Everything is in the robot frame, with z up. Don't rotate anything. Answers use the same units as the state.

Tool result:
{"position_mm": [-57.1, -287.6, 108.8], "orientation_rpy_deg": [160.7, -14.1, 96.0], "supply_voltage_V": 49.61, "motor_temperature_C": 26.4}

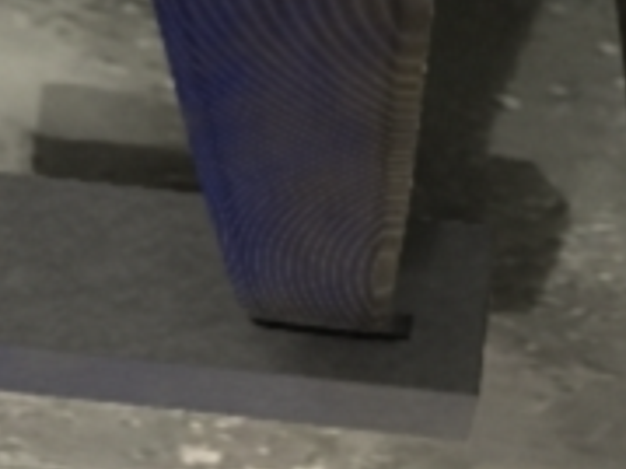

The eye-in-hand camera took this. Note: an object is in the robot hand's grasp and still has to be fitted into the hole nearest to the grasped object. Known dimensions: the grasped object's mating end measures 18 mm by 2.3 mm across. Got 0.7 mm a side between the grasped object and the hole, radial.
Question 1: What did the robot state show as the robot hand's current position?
[-57.1, -287.6, 108.8]

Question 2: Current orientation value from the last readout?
[160.7, -14.1, 96.0]

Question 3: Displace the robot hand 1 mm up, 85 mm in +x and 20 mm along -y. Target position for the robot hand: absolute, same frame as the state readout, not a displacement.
[27.9, -307.6, 109.8]
